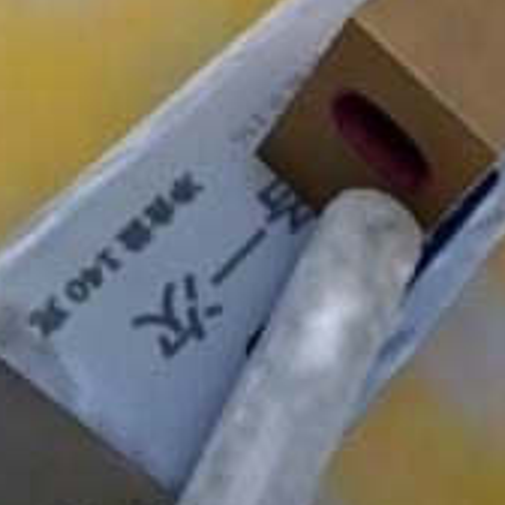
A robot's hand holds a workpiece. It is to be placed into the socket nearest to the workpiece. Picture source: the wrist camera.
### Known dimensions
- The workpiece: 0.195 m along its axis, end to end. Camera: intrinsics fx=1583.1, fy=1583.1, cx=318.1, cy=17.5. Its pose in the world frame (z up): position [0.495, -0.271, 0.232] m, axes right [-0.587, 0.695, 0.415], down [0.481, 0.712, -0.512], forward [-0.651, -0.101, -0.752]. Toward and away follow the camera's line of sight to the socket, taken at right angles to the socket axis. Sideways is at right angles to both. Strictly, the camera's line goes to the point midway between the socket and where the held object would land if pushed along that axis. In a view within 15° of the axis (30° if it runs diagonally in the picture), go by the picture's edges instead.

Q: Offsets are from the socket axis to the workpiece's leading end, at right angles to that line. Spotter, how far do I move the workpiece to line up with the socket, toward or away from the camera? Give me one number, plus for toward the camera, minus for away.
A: +5.0 mm

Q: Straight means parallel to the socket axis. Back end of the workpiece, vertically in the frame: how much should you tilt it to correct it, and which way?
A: 15°, up

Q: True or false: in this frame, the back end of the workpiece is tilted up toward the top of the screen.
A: False

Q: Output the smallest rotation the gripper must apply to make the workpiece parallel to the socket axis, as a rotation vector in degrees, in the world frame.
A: [0, -3, -15]

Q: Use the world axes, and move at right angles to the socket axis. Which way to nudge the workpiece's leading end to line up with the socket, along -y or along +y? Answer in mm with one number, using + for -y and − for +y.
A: 6.6

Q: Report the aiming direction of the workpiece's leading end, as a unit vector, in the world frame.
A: [-0.96, -0.26, 0.06]

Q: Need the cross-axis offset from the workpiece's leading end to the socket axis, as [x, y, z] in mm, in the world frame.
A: [0.0, -6.6, 5.1]

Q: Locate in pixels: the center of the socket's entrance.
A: (380,140)

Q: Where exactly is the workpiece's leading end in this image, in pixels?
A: (389,200)

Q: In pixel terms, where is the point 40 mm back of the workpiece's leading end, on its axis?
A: (262,448)

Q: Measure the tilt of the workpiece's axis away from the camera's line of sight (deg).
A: 57°

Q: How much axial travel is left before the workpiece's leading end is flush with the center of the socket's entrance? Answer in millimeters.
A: 1.9 mm

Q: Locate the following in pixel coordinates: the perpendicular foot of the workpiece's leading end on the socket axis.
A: (372,148)

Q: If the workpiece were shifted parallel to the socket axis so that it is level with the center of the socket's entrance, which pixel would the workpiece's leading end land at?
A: (397,192)

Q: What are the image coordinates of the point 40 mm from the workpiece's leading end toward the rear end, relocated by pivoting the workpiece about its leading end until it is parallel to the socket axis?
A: (202,386)
